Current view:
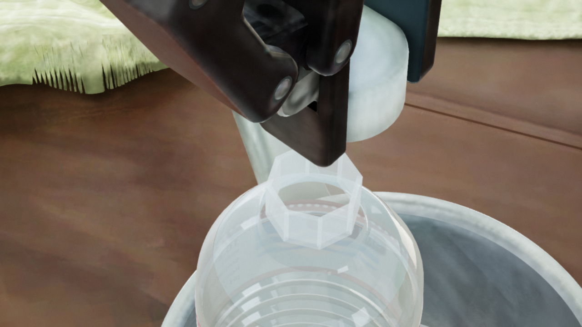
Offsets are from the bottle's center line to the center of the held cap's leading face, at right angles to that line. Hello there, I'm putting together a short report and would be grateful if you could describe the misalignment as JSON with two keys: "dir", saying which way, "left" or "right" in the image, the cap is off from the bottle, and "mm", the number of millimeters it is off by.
{"dir": "right", "mm": 5.5}
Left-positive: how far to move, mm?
5.5 mm
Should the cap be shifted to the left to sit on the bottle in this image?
Yes
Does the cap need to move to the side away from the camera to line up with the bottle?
No
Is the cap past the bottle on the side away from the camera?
Yes
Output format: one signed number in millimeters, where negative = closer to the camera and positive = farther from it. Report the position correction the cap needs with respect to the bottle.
-2.3
